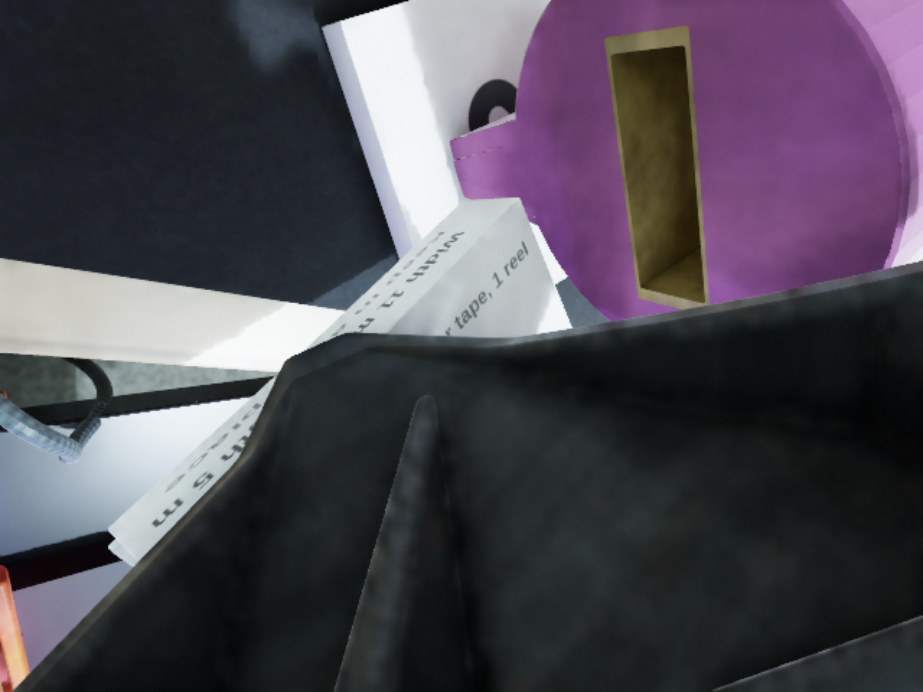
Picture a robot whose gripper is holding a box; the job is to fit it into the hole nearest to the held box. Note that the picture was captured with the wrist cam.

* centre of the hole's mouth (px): (660, 185)
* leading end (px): (531, 292)
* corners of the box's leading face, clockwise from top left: (464, 198), (522, 194), (592, 375), (538, 366)
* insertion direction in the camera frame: [0.77, -0.48, 0.42]
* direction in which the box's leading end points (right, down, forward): [0.57, -0.66, 0.49]
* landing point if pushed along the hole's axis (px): (593, 254)
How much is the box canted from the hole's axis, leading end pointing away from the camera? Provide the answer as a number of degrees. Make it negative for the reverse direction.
7
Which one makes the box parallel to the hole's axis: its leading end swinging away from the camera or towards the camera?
towards
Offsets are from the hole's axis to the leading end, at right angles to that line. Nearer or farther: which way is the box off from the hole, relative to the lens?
Farther
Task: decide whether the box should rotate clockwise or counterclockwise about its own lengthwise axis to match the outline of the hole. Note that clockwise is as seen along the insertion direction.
clockwise
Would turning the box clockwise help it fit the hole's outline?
Yes.
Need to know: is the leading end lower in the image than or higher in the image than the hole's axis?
lower
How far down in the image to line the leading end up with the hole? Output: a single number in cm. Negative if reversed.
-0.52
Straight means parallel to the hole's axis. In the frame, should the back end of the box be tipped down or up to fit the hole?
up
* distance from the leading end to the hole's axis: 2.79 cm
